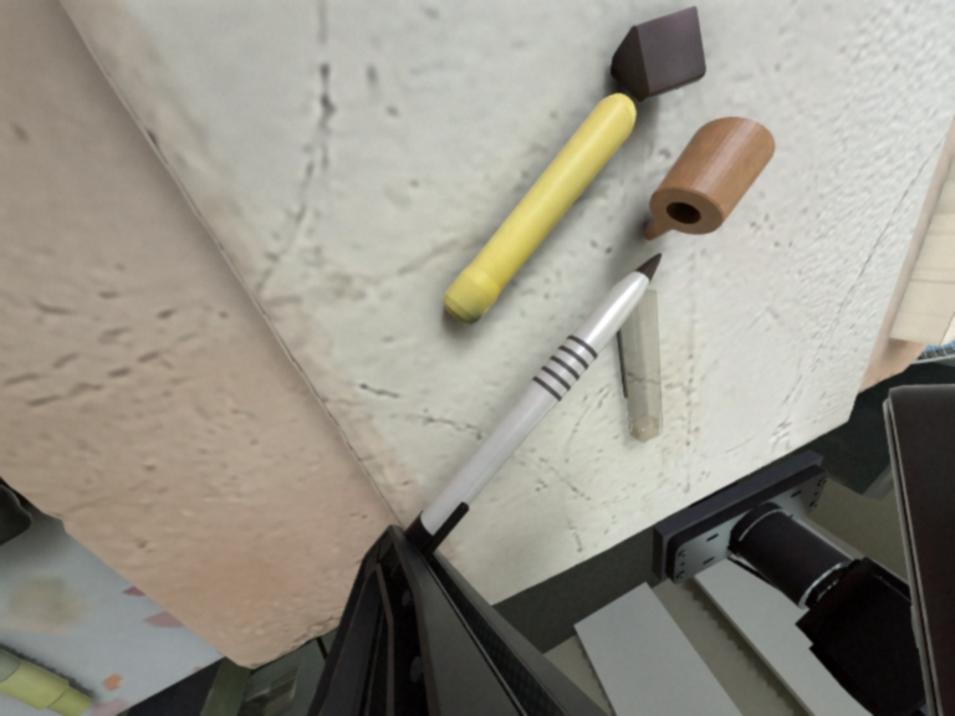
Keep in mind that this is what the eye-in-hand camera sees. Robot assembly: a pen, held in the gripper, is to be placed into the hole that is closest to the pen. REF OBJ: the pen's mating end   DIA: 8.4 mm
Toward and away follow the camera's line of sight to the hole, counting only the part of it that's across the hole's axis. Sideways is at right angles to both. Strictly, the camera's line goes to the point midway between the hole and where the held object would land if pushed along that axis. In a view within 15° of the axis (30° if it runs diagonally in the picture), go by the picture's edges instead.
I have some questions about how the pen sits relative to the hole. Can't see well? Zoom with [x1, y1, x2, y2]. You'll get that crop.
[530, 180, 740, 390]
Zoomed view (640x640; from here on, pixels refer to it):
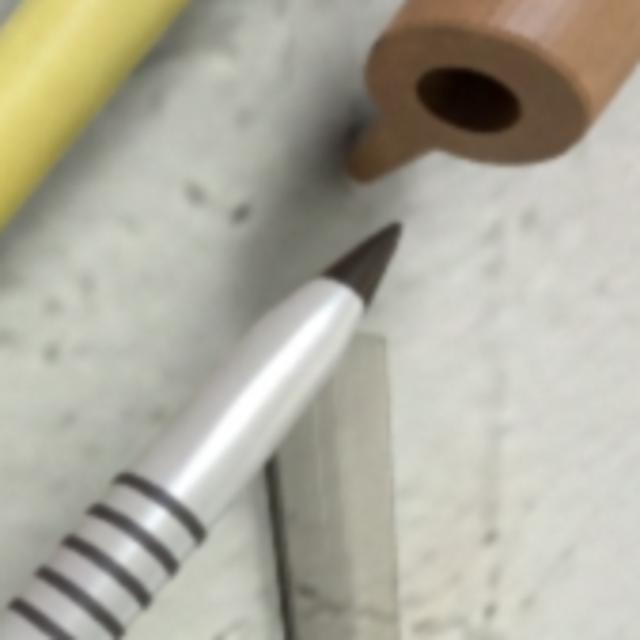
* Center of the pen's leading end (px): [399, 223]
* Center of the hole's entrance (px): [466, 100]
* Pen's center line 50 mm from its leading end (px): [71, 611]
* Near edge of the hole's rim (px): [485, 73]
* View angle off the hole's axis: 61 degrees
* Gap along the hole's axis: 12.4 mm
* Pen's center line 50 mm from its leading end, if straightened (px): [101, 635]
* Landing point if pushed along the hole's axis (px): [481, 109]

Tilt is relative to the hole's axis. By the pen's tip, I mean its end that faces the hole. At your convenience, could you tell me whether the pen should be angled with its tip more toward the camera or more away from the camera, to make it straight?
Toward

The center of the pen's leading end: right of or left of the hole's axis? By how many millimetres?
Right, 1.6 mm

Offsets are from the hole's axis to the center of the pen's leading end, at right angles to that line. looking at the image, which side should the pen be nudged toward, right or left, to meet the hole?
left

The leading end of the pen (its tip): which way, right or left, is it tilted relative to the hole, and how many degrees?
Right, 4°
